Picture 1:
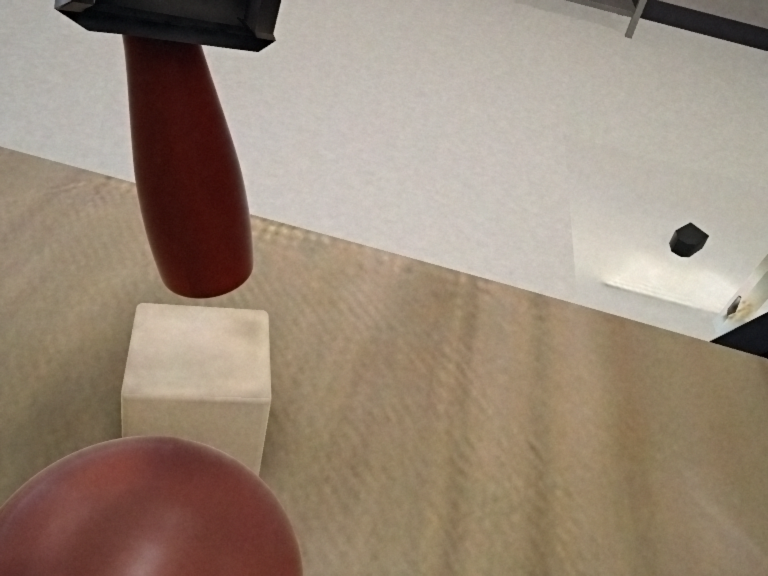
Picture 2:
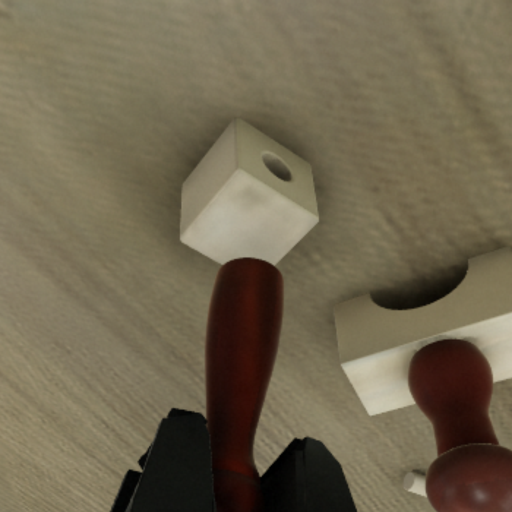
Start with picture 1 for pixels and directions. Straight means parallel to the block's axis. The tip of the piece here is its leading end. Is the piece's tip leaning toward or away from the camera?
It's leaning away from the camera.

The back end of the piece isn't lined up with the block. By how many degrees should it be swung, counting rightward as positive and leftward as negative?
+12°

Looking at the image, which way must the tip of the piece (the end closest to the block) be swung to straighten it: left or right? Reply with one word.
left
